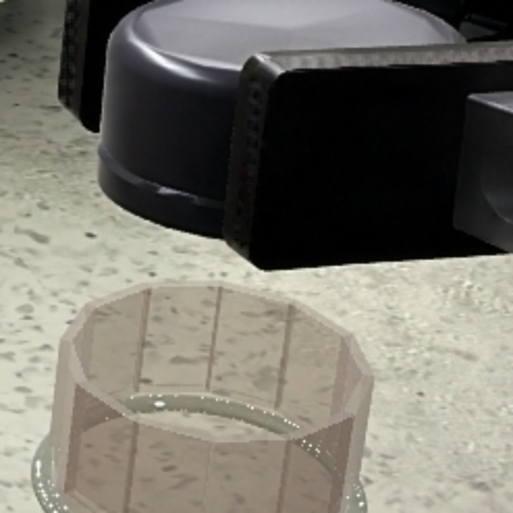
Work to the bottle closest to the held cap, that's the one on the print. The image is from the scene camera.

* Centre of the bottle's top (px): [217, 358]
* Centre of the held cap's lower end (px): [283, 183]
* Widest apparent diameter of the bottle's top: 312 px
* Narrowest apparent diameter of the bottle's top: 158 px
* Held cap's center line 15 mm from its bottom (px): [289, 53]
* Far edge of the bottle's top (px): [228, 282]
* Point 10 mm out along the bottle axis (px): [227, 281]
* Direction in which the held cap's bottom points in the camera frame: [-0.02, 0.95, 0.31]
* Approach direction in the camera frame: [-0.09, 0.89, 0.44]
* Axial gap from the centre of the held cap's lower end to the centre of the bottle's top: 23.9 mm
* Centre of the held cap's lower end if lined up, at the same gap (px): [241, 172]
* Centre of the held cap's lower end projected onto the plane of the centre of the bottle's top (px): [258, 370]

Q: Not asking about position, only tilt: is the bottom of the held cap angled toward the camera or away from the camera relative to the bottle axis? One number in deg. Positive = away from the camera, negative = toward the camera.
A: -7.8

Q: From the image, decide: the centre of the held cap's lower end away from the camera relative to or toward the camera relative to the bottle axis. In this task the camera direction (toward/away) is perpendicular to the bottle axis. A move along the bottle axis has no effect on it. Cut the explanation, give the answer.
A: Toward
